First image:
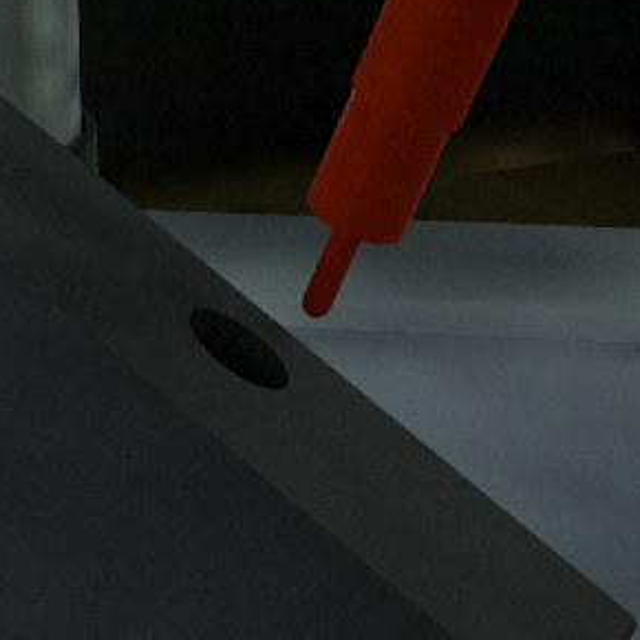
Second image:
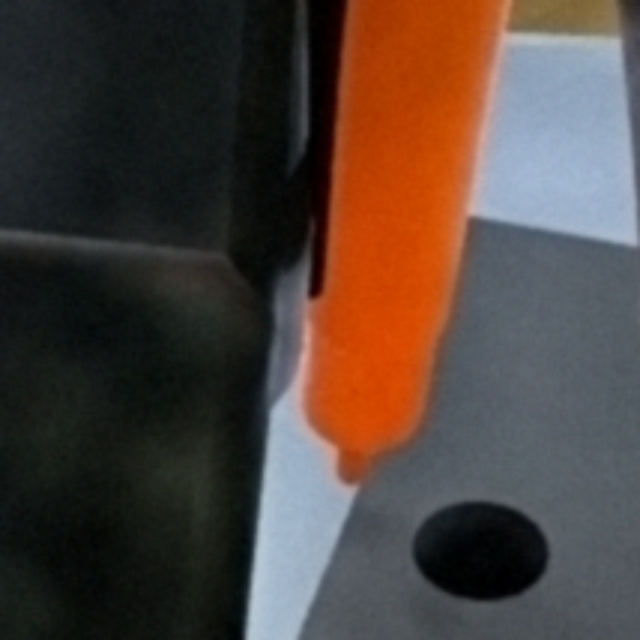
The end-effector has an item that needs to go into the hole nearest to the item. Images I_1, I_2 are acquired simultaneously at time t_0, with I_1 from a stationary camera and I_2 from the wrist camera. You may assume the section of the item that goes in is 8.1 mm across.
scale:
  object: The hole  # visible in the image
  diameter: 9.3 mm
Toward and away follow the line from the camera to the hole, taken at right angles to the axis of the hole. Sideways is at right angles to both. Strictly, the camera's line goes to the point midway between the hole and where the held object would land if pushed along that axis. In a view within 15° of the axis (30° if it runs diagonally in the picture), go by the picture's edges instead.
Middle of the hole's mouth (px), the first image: (238, 348)
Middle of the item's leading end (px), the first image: (311, 315)
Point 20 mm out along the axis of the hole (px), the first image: (389, 152)
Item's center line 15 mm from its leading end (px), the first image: (381, 156)
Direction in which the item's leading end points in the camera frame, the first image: [-0.30, 0.83, 0.46]
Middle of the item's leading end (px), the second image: (350, 478)
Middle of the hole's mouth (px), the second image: (480, 550)
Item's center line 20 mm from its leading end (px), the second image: (376, 303)
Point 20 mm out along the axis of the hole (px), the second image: (497, 323)
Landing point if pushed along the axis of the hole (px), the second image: (349, 501)
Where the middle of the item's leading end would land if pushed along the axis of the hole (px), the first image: (295, 336)
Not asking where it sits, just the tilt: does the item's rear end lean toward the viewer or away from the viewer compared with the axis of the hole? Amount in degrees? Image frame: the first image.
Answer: 6.3 degrees toward
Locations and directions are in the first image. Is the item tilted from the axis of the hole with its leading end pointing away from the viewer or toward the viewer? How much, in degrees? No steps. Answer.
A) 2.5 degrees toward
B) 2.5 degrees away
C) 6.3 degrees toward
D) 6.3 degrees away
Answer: D
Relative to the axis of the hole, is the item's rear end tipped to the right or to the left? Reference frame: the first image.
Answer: Left
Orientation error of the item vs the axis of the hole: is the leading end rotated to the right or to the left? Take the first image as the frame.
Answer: Right
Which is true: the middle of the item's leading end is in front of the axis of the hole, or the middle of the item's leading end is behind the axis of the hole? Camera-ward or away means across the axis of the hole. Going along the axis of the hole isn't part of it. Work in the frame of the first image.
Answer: Behind
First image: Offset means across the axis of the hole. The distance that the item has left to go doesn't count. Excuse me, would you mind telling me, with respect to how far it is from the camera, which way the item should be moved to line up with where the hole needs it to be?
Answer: Nearer the camera
